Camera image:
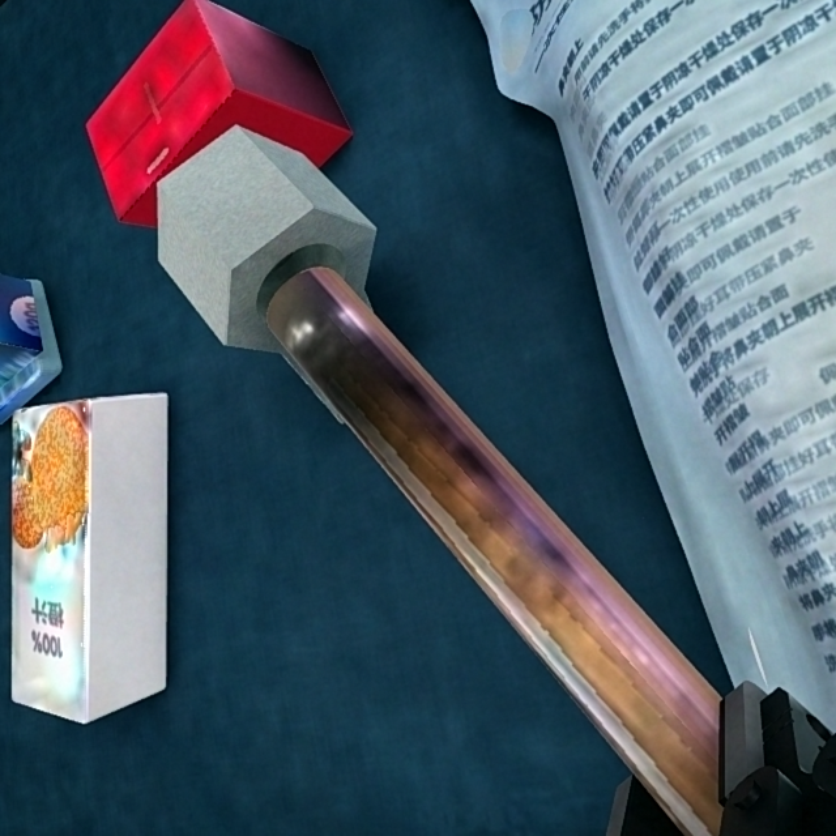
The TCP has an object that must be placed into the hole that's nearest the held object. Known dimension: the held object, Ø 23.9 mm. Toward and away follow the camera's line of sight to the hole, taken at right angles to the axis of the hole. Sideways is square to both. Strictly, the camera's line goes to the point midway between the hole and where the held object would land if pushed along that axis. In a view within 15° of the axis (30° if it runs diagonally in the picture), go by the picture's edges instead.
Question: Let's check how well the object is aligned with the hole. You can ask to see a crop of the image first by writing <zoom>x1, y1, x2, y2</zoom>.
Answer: <zoom>120, 190, 460, 530</zoom>
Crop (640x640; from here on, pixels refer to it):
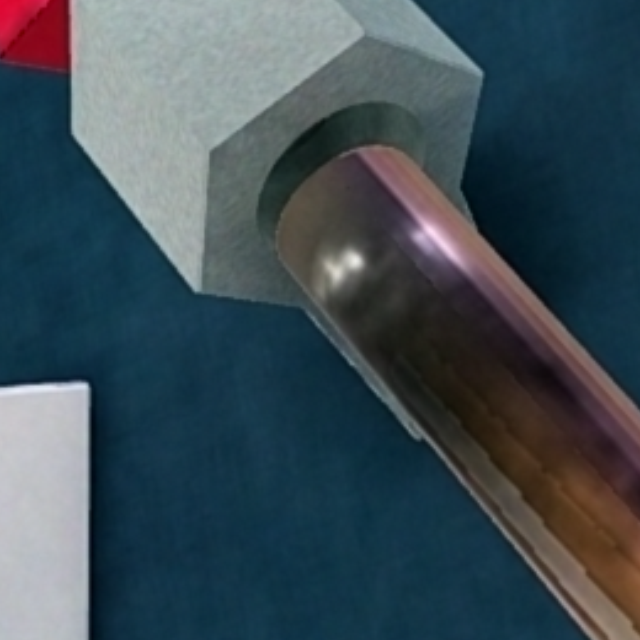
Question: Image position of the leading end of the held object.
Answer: (342, 206)
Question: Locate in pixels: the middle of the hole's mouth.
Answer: (343, 183)
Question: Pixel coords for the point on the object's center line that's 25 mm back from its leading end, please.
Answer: (440, 320)
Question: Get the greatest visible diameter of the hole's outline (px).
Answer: 196
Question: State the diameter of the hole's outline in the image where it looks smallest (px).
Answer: 123
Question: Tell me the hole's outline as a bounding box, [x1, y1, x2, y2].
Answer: [256, 101, 425, 261]
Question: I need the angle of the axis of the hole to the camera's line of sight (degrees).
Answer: 52
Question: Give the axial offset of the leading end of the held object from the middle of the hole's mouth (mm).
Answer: 2
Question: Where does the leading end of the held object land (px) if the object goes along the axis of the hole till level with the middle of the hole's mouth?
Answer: (336, 199)
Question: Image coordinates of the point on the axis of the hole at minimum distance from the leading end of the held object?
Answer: (349, 190)
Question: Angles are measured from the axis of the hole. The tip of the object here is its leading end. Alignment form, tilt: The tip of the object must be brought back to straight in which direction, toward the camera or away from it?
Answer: The tip must be brought back 3° away from the camera.
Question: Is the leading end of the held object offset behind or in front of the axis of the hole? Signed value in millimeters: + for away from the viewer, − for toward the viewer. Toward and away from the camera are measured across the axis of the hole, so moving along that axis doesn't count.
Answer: 2
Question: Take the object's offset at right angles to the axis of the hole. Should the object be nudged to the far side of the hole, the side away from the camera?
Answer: No
